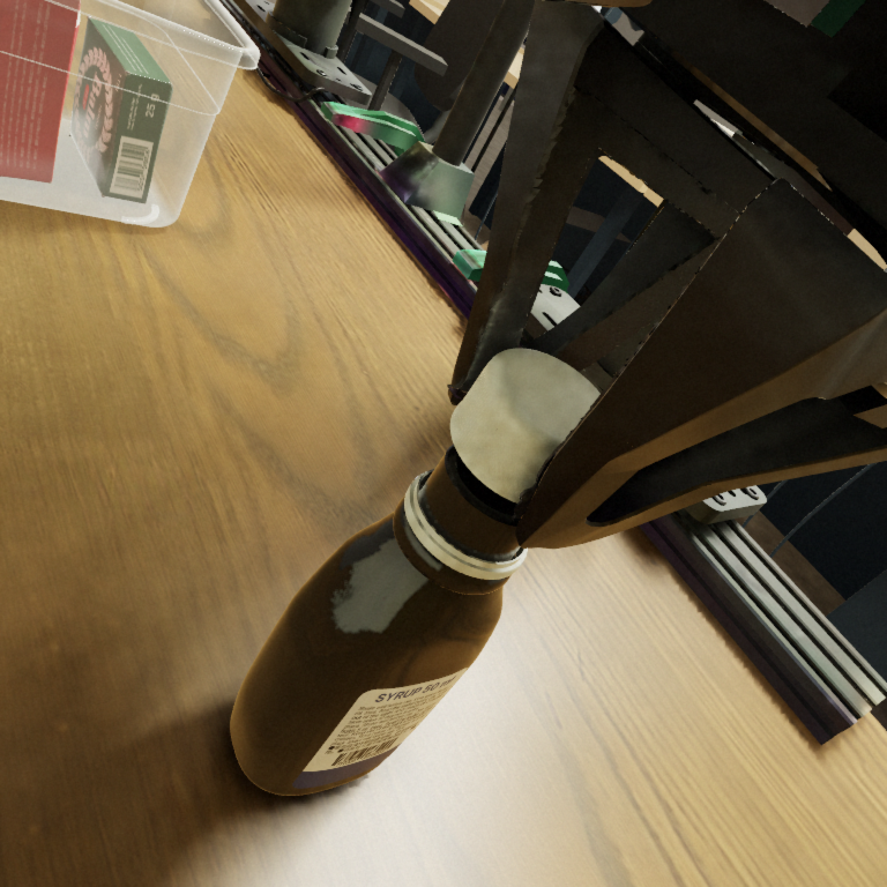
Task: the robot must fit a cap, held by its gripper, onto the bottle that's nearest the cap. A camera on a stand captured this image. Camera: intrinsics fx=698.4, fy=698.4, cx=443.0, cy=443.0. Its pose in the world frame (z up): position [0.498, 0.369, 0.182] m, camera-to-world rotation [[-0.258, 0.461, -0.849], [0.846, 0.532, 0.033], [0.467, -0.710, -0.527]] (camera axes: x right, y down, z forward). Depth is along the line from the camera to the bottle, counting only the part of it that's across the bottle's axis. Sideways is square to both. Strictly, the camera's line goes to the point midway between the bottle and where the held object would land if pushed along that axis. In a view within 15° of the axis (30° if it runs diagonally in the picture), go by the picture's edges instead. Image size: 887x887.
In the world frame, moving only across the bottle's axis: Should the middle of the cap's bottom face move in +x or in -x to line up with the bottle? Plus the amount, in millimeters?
2.8 mm +x
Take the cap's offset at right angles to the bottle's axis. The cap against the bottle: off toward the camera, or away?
away
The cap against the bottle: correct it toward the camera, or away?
toward the camera
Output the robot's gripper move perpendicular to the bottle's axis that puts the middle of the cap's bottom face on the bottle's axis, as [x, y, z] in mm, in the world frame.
[2.8, 0.5, 0.0]
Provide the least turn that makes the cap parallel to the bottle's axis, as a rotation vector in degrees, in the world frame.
[0, -7, 0]
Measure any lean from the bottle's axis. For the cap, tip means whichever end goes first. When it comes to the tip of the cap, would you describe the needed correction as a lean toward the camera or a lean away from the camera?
Toward
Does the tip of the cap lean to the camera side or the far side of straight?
It leans to the far side, by 7°.
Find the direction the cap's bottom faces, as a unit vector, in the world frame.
[-0.13, 0.00, -0.99]
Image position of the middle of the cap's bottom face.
(514, 450)
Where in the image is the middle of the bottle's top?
(498, 480)
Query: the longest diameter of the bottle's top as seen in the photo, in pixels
118
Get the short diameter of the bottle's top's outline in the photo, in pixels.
61
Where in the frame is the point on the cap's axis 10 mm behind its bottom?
(540, 417)
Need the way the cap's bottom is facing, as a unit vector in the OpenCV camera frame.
[-0.43, 0.65, 0.63]
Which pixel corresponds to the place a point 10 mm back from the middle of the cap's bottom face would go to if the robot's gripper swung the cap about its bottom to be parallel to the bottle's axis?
(541, 414)
